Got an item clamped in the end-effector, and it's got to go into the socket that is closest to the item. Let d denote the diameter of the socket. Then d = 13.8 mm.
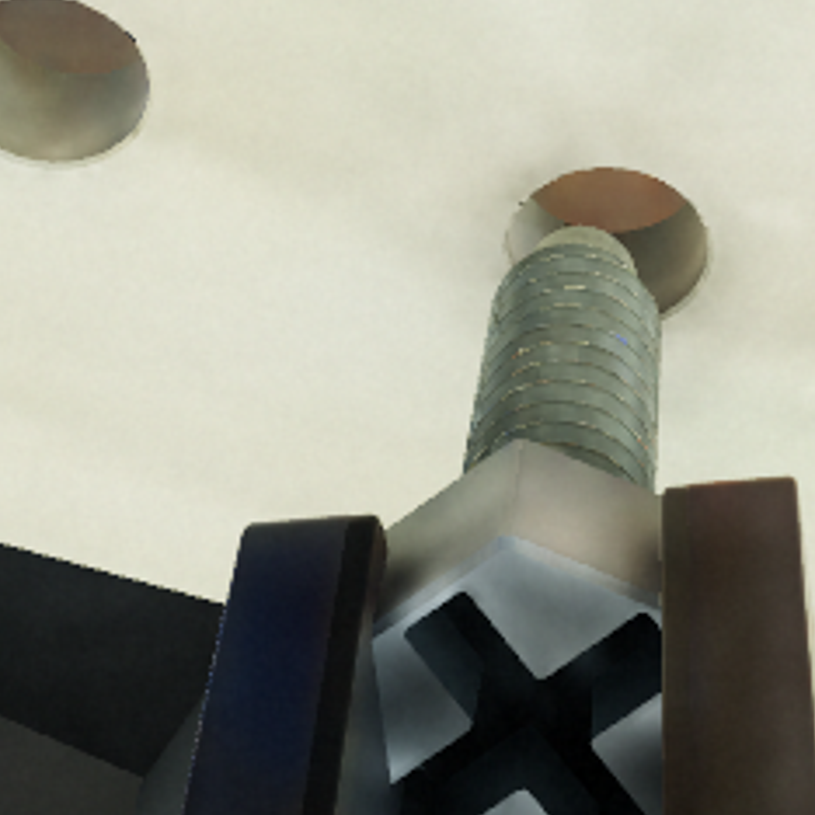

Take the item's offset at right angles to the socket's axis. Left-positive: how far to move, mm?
-1.8 mm
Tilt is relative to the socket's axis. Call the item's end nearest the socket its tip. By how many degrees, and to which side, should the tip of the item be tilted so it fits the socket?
2° to the left
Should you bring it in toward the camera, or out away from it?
Out away from it
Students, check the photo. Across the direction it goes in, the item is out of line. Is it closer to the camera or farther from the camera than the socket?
Closer
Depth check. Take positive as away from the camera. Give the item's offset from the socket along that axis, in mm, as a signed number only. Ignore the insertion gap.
-4.5
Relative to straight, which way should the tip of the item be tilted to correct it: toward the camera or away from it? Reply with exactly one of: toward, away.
toward
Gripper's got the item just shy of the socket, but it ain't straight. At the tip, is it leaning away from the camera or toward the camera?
Away
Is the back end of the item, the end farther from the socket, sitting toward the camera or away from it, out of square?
Toward the camera
